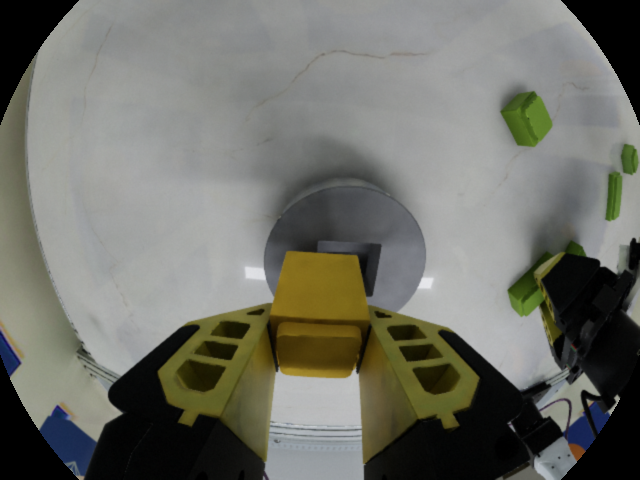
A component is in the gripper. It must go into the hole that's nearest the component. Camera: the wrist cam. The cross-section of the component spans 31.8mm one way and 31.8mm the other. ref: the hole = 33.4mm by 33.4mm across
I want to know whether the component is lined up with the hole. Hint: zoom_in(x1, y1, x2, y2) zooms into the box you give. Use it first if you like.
zoom_in(230, 180, 460, 410)
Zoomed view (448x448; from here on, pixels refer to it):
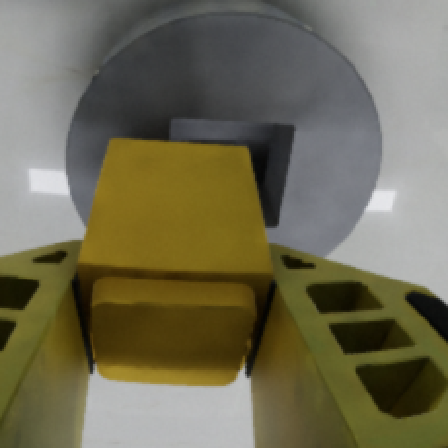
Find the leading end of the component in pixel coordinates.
(175, 197)
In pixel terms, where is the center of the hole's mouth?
(228, 177)
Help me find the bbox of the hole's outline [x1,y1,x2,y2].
[165, 117, 296, 227]
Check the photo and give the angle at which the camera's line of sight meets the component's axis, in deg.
39
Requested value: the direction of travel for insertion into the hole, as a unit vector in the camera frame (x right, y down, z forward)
[0.01, -0.37, 0.93]
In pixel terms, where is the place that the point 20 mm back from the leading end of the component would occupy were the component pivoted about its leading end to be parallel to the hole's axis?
(174, 247)
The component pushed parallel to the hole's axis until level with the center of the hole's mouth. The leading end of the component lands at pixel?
(176, 167)
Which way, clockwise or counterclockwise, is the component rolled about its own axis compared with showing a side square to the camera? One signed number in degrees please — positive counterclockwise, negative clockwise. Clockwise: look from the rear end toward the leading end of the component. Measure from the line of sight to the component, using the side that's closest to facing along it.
-2
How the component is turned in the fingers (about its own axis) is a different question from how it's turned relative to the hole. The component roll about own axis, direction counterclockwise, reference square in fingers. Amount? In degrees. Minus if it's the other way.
-1
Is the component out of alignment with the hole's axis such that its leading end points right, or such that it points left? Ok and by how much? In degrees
1° right
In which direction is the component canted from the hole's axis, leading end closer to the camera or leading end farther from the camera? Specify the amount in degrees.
7° closer
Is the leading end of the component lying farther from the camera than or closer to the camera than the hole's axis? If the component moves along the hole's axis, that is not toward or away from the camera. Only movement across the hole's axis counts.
closer
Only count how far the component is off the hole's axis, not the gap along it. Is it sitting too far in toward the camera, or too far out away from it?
Too far in toward the camera
